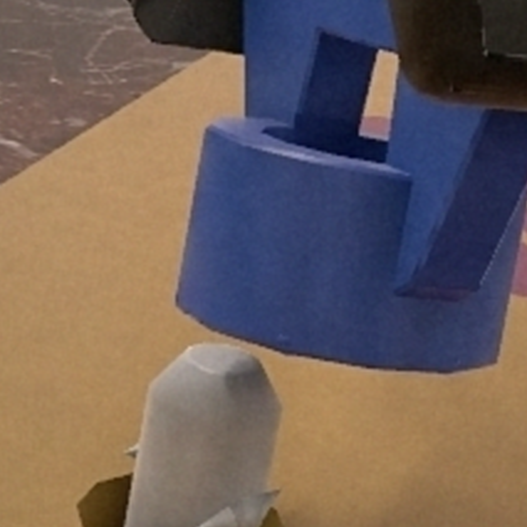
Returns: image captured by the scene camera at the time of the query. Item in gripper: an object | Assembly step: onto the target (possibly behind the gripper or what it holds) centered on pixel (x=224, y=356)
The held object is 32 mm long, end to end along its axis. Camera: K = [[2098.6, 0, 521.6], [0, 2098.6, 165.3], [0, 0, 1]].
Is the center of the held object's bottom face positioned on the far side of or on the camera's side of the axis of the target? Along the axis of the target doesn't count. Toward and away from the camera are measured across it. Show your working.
Bottom at [337, 332], target at [224, 356]
Gap along the axis ≈ 5.6 mm
Pushed straight on, it lands at [322, 410]
Its miss has a component of 35.4 px towards the camera
Scale that way ≈ 6.09 px/mm
Offset = 35.4 / 6.09 = 5.8 mm
Final answer: Camera's side
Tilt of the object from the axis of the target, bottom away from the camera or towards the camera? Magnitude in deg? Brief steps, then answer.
If it were straight, the object would be seen about 68° from end-on
It's seen about 79° from end-on
Its rear end leans 79 - 68 = 11° away from the camera, so its bottom points towards the camera
Final answer: 11° towards
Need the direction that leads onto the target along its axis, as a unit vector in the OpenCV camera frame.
[-0.21, 0.93, 0.29]
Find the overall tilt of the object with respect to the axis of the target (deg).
11
